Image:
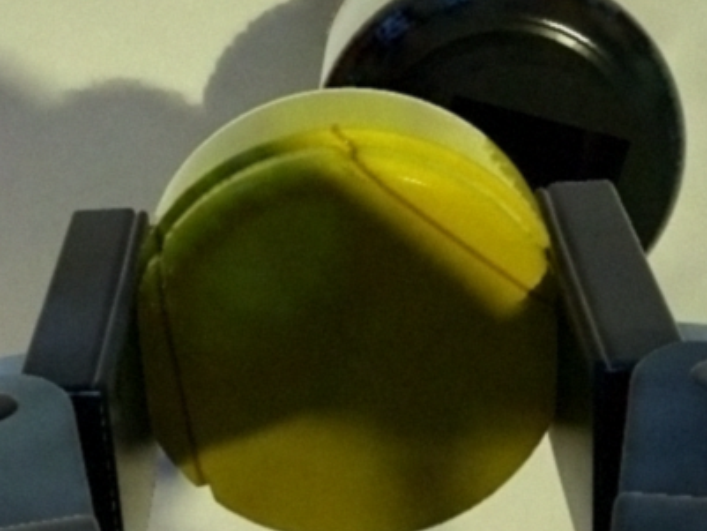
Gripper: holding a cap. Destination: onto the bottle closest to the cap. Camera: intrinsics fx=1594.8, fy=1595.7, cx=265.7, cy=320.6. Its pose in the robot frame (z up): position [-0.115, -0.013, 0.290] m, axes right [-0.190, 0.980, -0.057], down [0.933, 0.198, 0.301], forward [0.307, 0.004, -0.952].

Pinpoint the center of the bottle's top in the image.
(516,205)
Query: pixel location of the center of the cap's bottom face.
(346,282)
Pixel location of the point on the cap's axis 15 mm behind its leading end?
(347,355)
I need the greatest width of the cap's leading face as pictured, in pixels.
407 px
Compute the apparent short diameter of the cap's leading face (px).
365 px
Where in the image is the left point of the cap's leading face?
(144,280)
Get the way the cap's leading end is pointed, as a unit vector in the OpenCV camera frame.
[0.04, -0.45, 0.89]
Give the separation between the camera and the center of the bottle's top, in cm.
18.8 cm
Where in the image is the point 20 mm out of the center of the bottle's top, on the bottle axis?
(534,250)
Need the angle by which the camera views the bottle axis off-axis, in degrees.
14 degrees
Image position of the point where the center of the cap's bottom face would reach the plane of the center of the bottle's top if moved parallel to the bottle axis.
(349,205)
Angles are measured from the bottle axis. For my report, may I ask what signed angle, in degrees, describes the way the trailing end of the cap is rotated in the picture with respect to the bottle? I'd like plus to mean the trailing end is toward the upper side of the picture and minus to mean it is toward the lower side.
-9°
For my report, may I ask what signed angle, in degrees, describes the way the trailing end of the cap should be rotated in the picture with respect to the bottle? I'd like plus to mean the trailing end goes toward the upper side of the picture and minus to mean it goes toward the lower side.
+9°
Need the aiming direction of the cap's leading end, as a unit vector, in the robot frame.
[-0.16, -0.05, -0.99]
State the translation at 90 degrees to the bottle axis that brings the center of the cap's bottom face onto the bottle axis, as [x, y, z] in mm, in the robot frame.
[-4.0, 19.0, 0.0]
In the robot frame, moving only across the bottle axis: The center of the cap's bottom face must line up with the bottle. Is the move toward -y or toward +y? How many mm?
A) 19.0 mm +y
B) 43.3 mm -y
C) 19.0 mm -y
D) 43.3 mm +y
A
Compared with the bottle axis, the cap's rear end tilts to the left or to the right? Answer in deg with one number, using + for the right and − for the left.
1
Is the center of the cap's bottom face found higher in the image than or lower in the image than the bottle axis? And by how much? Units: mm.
lower, 0.3 mm
